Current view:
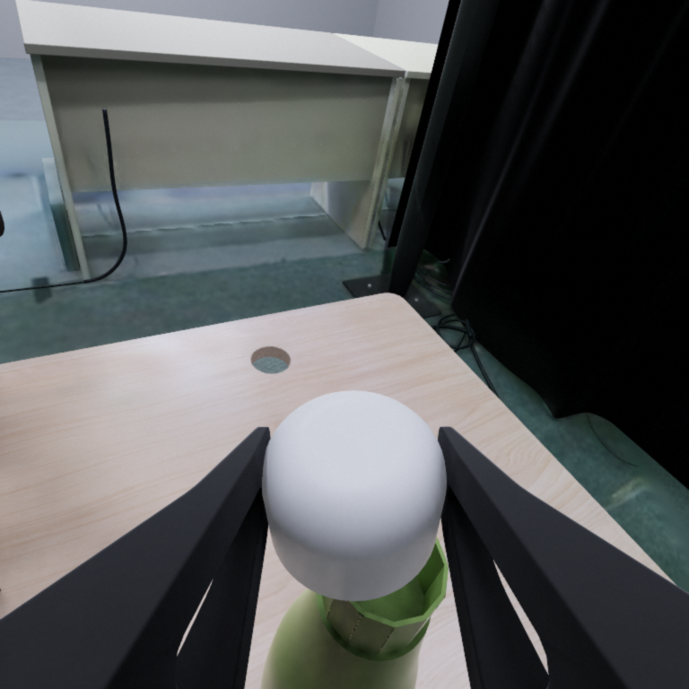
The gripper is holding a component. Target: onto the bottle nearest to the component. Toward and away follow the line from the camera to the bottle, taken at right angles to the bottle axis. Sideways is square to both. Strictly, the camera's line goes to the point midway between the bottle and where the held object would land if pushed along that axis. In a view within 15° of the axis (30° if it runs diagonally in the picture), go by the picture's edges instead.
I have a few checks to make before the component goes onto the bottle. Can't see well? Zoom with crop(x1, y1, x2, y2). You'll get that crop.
crop(100, 269, 520, 689)
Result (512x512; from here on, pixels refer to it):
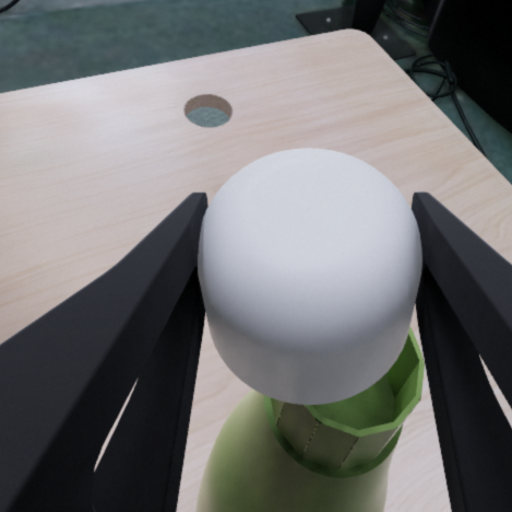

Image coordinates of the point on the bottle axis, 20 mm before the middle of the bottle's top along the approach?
x=372, y=316

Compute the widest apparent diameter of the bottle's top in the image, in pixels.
156

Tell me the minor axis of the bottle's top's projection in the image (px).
132

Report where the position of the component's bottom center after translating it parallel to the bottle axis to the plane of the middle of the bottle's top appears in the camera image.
x=287, y=362

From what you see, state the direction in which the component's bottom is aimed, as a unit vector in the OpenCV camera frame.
[0.00, 0.77, 0.64]

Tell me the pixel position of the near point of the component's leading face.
x=263, y=395

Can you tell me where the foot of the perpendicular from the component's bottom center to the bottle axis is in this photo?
x=384, y=292

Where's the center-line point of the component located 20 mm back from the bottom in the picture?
x=310, y=242

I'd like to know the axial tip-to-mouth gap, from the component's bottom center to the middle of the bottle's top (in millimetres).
31

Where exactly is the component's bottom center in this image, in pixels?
x=308, y=298

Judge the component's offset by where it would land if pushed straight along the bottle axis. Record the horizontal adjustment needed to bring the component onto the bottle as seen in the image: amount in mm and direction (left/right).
14 mm right

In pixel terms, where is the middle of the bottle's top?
x=353, y=355

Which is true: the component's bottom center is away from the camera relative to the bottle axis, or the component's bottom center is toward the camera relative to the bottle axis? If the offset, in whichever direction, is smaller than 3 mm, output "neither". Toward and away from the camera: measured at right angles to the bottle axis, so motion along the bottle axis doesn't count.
toward

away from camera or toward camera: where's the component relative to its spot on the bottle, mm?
toward camera, 10 mm

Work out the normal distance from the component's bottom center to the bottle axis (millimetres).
17
